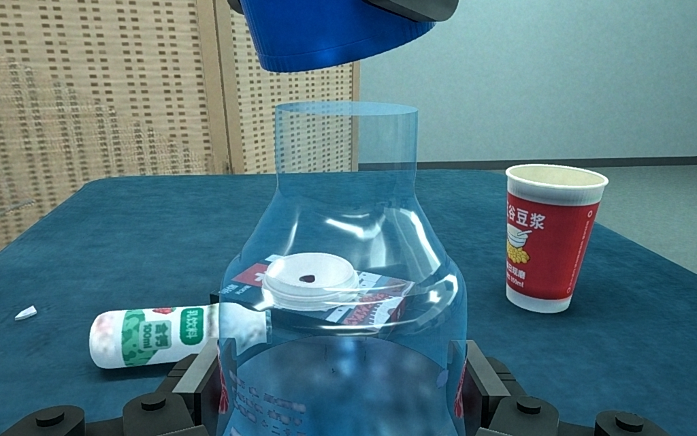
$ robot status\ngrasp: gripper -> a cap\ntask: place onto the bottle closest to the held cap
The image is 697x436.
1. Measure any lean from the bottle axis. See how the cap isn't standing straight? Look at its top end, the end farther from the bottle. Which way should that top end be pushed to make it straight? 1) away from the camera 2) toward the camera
1

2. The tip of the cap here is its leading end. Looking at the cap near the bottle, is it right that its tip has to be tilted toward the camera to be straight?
Yes

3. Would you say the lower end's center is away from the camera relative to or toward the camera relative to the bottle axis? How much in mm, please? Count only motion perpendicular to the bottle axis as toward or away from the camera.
Unclear from this view: somewhere between 3.0 mm toward and 7.0 mm away. I'd look again from closer, or from another side.

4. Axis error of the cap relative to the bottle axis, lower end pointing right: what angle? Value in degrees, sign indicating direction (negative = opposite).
14

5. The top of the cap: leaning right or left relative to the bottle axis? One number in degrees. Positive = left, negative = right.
14

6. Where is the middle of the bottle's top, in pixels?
[346, 106]

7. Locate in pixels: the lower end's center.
[347, 41]

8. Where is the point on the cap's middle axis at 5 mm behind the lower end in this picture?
[341, 18]

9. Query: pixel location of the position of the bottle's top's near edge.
[346, 115]

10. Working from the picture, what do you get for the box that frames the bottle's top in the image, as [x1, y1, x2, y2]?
[275, 100, 418, 115]

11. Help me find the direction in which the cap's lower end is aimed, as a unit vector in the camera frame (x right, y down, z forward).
[0.24, 0.83, 0.50]

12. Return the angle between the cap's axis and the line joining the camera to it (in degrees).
79 degrees

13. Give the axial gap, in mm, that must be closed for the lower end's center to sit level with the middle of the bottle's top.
14.5 mm

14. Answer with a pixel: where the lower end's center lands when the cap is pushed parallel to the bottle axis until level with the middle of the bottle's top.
[346, 106]
